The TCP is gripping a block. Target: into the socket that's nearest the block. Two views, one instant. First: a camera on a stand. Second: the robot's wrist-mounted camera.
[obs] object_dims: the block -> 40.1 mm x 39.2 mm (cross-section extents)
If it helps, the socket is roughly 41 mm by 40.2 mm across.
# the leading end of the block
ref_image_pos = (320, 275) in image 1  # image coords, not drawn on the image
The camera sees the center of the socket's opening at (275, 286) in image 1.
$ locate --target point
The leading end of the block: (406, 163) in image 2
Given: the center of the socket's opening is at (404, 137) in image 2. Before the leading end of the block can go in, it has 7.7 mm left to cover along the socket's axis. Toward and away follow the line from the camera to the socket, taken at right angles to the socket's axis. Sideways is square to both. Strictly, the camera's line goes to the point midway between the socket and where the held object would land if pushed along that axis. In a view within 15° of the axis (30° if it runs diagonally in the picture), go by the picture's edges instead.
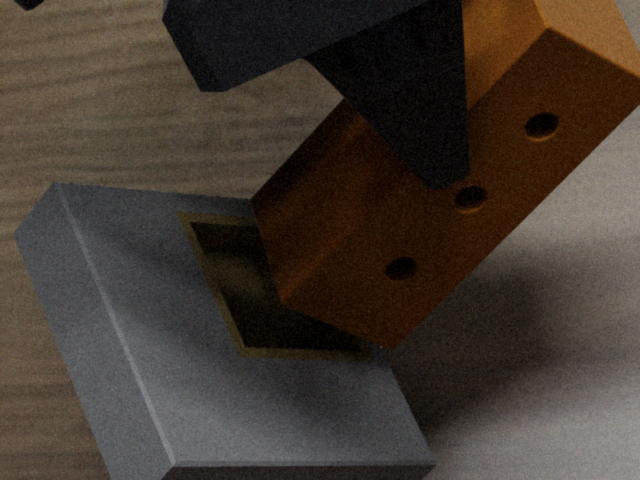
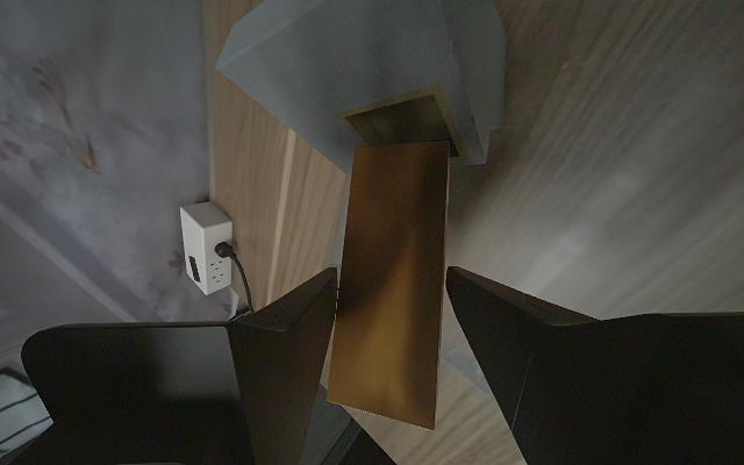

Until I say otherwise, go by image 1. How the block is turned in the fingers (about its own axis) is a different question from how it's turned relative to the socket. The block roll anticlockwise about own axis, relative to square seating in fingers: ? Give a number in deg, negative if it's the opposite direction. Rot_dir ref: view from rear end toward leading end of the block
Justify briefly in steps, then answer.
Across its leading end, its midline runs from (263, 251) to (374, 299)
Square in the fingers, that would run from (261, 235) to (377, 314)
So it's rolled about 19° anticlockwise
=> 19

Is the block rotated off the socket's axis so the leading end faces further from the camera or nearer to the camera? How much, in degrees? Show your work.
If it were straight, the block would be seen about 55° from end-on
It's seen about 63° from end-on
Its rear end leans 63 - 55 = 8° further from the camera, so its leading end points nearer to the camera
=> Nearer, 8°

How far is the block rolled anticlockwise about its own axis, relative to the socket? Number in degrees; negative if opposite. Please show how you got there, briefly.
Across its leading end, its midline runs from (263, 251) to (374, 299)
Matched to the socket, that would run from (270, 265) to (368, 285)
So it's rolled about 15° clockwise
=> -15

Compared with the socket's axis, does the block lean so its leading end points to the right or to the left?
Left

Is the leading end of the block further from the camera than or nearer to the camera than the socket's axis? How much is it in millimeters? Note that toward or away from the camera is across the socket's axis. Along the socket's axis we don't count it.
Further, 6.8 mm

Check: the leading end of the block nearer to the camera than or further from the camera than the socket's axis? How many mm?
Further, 6.8 mm

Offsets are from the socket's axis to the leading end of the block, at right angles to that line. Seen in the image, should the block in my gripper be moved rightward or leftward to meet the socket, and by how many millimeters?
Leftward, 6.8 mm
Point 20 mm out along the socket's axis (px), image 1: (316, 240)
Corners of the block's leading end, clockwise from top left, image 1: (248, 199), (357, 248), (392, 352), (279, 304)
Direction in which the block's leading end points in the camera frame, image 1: [-0.62, 0.65, 0.44]
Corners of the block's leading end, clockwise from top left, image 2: (354, 146), (449, 139), (449, 177), (378, 179)
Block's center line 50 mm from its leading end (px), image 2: (398, 266)
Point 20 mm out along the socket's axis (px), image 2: (395, 176)
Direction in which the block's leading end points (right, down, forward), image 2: [0.09, -0.98, 0.15]
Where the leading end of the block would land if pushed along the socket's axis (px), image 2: (409, 149)
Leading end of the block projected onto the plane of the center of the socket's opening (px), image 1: (304, 292)

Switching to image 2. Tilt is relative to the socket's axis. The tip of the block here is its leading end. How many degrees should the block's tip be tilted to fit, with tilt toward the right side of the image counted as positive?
7°
